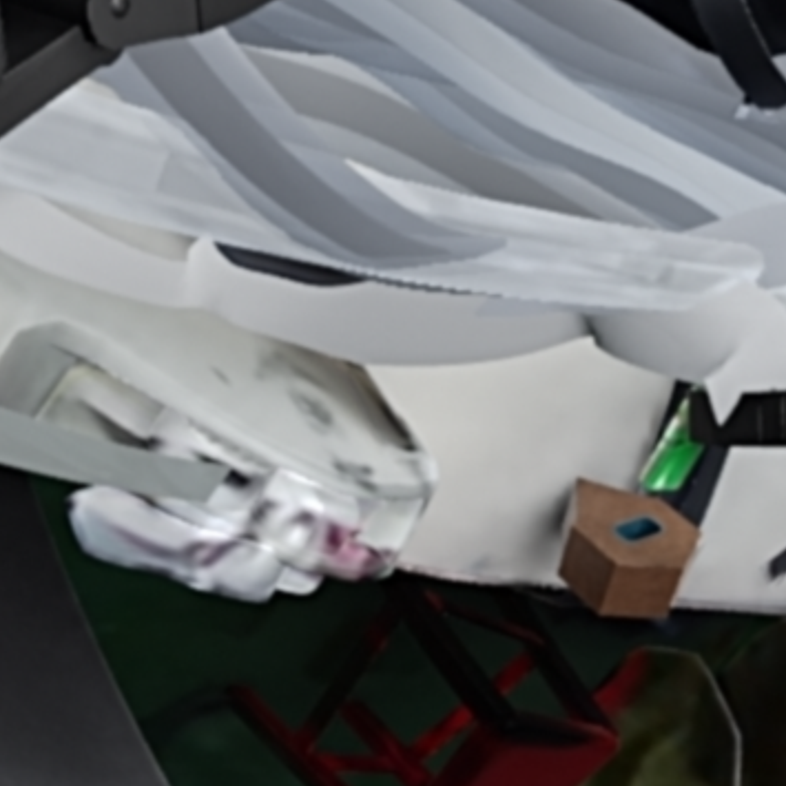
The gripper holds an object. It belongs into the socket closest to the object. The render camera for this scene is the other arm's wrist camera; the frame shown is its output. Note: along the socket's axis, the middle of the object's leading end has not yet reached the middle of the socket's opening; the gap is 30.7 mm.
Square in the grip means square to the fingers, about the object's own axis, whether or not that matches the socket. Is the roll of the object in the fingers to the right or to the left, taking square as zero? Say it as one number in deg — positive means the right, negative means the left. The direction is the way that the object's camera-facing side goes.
-6.7

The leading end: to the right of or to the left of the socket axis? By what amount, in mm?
right, 1.8 mm

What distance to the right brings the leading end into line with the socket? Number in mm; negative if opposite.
-1.8

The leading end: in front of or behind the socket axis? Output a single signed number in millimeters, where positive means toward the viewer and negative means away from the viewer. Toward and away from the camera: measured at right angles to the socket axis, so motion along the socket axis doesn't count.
-2.5

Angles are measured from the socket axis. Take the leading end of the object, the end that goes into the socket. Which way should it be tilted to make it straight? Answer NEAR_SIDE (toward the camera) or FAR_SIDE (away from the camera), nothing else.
FAR_SIDE

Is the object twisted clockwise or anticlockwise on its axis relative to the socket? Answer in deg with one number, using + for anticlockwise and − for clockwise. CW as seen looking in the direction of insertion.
-7.2

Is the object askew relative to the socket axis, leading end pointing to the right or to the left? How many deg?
left, 10.9°

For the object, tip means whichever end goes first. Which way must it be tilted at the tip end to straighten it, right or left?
right

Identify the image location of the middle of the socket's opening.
[638, 529]

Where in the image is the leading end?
[656, 486]

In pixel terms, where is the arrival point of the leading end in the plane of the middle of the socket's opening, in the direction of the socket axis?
[642, 527]

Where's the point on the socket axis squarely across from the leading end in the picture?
[652, 487]
